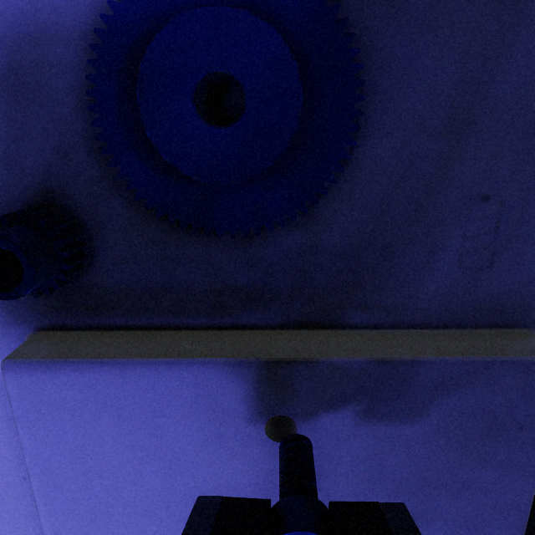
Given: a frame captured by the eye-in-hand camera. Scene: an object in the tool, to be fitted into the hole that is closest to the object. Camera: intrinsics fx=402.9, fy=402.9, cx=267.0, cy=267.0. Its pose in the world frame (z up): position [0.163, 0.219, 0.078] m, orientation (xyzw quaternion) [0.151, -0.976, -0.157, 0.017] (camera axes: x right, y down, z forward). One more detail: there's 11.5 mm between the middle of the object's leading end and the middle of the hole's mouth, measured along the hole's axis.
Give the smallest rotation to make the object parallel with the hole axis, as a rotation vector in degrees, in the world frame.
[1, -1, 0]

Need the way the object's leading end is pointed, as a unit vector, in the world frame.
[-0.02, -0.01, -1.00]

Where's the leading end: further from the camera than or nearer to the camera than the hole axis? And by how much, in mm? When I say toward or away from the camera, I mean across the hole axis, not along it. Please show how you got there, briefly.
Leading end at [295, 445], hole at [280, 429]
Gap along the axis ≈ 11.5 mm
Pushed straight in, it lands at [293, 415]
Its miss has a component of 13.7 px nearer to the camera
Scale that way ≈ 2.99 px/mm
Offset = 13.7 / 2.99 = 4.6 mm
So: 4.6 mm nearer

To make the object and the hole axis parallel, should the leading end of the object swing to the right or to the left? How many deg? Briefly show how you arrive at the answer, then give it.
Leading end at [295, 445]
20 mm back along its center line: [298, 518]
If it were straight, that would be at [300, 517]
The difference has a component of 2.2 px to the left
At about 4.96 px/mm, that's 2.2 / 4.96 = 0.4 mm
Its rear end leans asin(0.4 / 20) = 1° that way, so its leading end points to the right
So: 1° left

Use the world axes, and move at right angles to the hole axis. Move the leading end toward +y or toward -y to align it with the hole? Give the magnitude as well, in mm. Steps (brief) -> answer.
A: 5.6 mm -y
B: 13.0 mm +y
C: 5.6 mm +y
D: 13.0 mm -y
Move to the right ≈ -3.7 mm, along [-0.94, -0.35, 0.00]
Move further from the camera ≈ 4.6 mm, along [-0.35, 0.94, 0.00]
y: -3.7 × -0.35 + 4.6 × 0.94 = 5.6 mm
So: C

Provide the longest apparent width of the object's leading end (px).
33

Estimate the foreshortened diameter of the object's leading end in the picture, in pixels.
27

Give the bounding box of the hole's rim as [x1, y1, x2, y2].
[264, 416, 297, 442]

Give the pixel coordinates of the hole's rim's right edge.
[297, 428]

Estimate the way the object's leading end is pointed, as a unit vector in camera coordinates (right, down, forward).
[0.04, -0.31, 0.95]

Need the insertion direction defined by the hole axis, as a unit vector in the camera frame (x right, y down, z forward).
[0.01, -0.31, 0.95]
